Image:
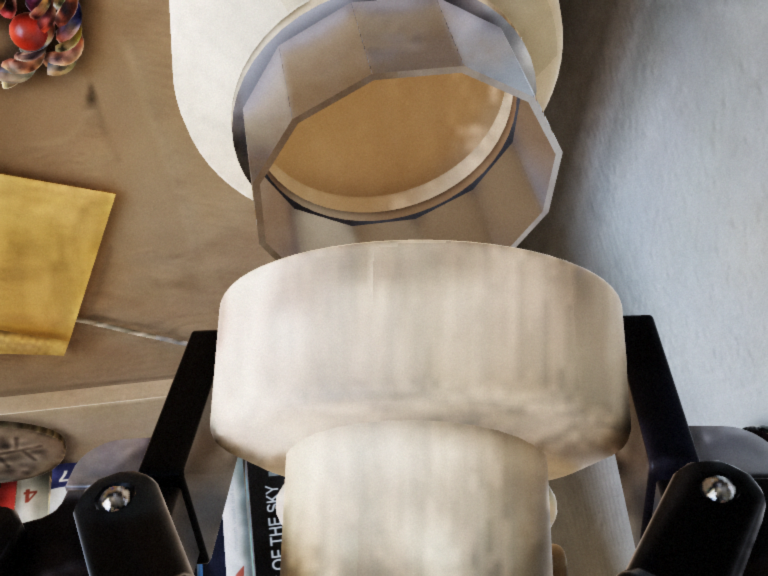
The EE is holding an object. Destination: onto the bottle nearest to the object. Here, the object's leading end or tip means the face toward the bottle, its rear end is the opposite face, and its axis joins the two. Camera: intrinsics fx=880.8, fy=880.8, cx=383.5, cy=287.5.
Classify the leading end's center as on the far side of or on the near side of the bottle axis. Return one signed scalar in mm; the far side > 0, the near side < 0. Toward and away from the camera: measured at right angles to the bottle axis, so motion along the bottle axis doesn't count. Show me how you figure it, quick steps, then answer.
Leading end at [419, 315], bottle at [408, 198]
Gap along the axis ≈ 30.3 mm
Pushed straight on, it lands at [387, 201]
Its miss has a component of 3.3 px to the near side
Scale that way ≈ 3.55 px/mm
Offset = 3.3 / 3.55 = 0.9 mm
=> -0.9

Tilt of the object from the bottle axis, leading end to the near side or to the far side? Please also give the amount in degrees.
near side, 19°

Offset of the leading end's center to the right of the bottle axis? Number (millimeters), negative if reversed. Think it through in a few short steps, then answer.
Leading end at [419, 315], bottle at [408, 198]
Gap along the axis ≈ 30.3 mm
Pushed straight on, it lands at [387, 201]
Its miss has a component of 20.8 px left
Scale that way ≈ 4.96 px/mm
Offset = 20.8 / 4.96 = 4.2 mm
=> -4.2

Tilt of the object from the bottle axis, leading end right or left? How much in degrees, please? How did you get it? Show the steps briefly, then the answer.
Leading end at [419, 315]
30 mm back along its center line: [419, 485]
If it were straight, that would be at [459, 460]
The difference has a component of 47.7 px left
At about 6.16 px/mm, that's 47.7 / 6.16 = 7.7 mm
Its rear end leans asin(7.7 / 30) = 15° that way, so its leading end points right
=> right, 15°
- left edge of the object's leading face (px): [229, 321]
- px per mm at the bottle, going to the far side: 3.5
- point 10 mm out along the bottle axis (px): [418, 233]
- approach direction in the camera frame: [-0.19, -0.74, 0.65]
